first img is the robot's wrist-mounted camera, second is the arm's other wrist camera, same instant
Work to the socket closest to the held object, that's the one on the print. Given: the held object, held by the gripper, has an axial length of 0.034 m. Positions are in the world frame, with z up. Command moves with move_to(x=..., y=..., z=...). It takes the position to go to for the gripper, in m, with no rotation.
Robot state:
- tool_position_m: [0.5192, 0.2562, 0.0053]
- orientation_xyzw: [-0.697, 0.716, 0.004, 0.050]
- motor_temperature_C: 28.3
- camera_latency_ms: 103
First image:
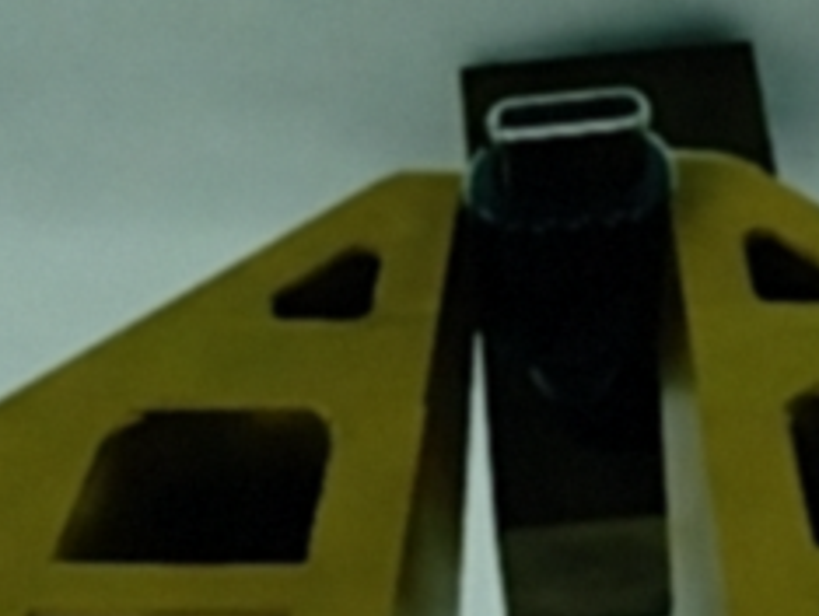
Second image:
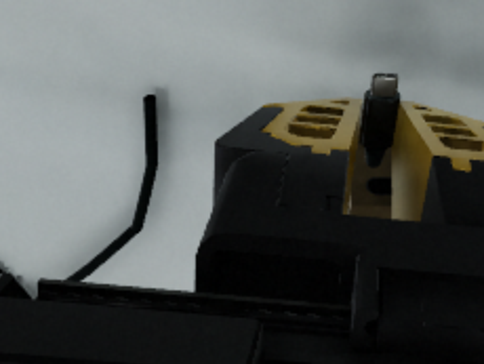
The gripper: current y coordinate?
0.2562

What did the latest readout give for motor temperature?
28.3 C
